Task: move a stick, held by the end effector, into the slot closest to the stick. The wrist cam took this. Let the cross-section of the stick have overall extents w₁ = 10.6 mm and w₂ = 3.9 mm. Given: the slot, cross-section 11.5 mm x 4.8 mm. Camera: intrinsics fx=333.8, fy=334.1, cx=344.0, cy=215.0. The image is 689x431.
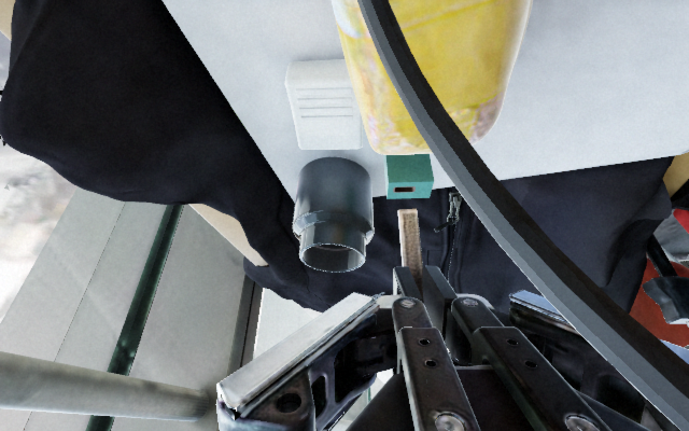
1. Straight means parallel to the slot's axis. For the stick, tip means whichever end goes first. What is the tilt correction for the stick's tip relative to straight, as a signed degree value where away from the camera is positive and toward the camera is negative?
+9°
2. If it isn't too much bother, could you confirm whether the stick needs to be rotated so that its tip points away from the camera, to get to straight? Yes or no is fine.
Yes
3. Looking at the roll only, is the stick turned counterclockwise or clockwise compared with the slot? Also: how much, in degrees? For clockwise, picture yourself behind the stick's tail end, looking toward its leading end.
5° counterclockwise
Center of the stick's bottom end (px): (407, 209)
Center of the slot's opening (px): (404, 189)
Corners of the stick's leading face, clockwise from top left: (397, 209), (417, 207), (416, 210), (397, 211)
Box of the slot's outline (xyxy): [394, 186, 414, 192]
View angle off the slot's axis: 53°
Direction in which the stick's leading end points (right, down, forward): [-0.01, -0.91, 0.41]
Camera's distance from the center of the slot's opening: 20.2 cm
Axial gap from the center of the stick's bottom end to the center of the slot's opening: 15.9 mm
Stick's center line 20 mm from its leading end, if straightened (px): (411, 241)
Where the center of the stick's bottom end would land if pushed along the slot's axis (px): (404, 187)
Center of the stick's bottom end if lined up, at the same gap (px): (406, 211)
